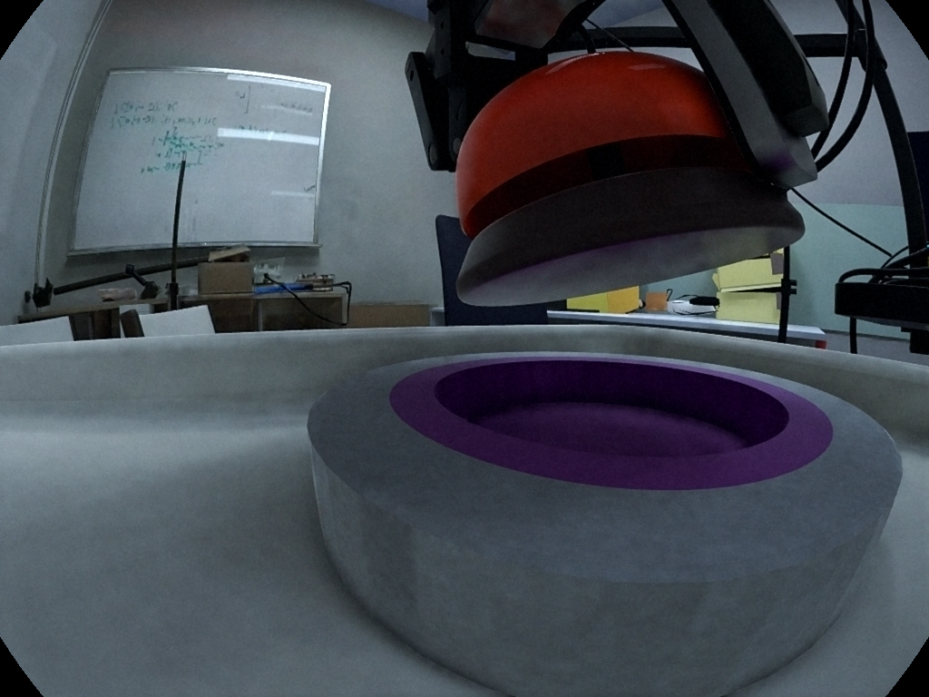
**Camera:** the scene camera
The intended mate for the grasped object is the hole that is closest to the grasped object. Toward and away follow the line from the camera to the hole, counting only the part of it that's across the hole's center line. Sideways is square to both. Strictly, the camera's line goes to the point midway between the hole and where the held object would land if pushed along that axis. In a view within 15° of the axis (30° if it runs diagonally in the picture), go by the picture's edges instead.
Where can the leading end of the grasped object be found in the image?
(632, 277)

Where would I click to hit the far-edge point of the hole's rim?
(615, 362)

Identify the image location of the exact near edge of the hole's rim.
(597, 454)

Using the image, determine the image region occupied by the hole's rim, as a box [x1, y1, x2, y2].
[433, 360, 788, 456]

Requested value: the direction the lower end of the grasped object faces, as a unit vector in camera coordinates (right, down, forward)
[0.16, 0.99, 0.01]

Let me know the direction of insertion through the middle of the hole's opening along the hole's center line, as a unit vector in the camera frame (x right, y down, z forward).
[-0.01, 0.99, 0.12]

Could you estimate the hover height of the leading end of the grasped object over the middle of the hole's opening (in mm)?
22.7 mm

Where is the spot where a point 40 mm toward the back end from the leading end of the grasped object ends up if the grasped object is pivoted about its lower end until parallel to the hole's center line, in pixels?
(620, 99)

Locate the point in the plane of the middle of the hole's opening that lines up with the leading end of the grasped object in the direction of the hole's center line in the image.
(627, 388)

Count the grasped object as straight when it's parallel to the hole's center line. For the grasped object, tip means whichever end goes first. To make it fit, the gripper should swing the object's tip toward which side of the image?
Left

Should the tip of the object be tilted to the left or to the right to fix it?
The tip should be tilted to the left.

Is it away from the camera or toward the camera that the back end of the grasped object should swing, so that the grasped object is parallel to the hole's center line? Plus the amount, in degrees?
Toward, 1.7 deg

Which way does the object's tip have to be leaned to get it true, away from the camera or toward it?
Away
